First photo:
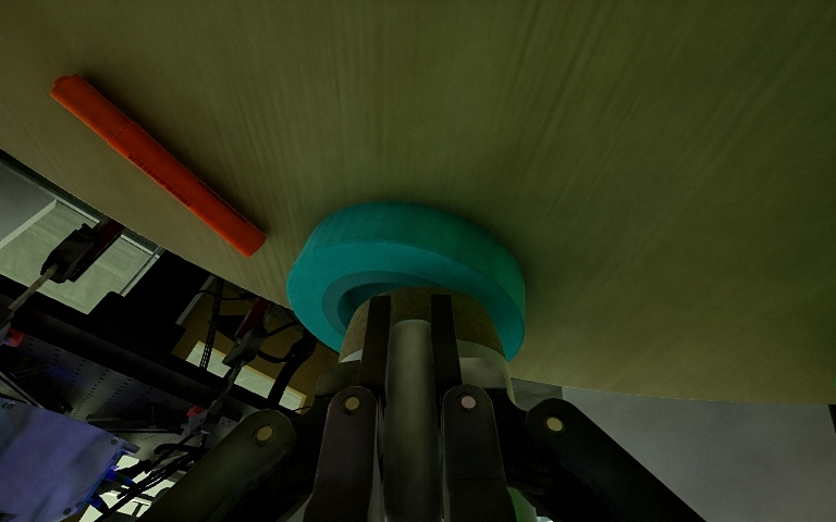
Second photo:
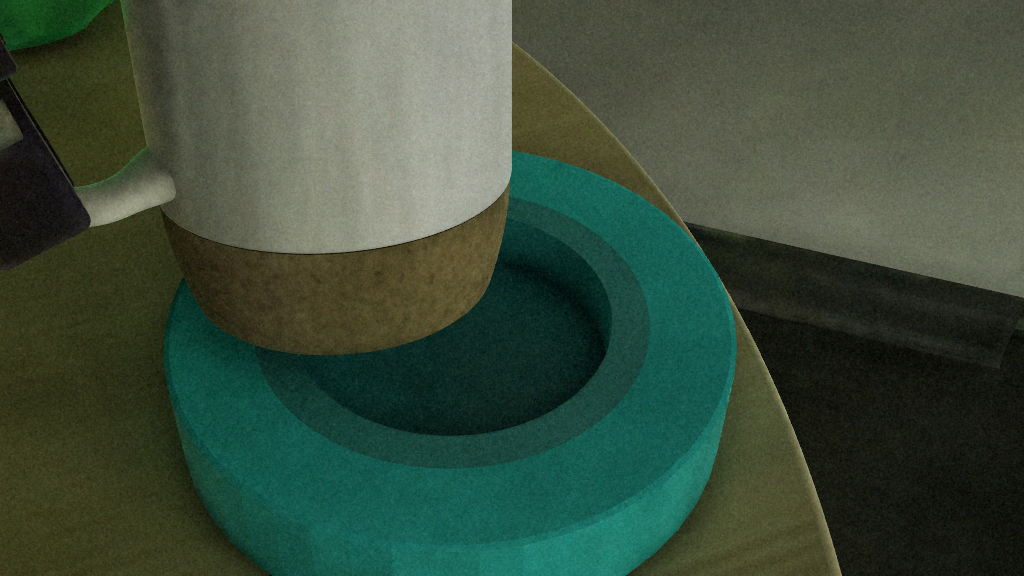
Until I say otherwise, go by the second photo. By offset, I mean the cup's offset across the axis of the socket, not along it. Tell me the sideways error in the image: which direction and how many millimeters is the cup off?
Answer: Left, 27.4 mm

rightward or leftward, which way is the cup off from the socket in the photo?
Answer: leftward

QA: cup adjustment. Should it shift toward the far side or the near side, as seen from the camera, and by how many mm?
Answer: Near side, 3.9 mm

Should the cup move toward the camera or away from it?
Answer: toward

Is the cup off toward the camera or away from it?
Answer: away

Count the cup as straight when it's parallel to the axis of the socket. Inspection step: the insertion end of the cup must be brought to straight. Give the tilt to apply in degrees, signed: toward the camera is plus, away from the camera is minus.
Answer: -14°

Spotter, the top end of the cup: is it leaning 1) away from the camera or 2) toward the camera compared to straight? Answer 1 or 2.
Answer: 1

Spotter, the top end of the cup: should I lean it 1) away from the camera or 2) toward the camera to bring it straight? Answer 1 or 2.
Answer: 2
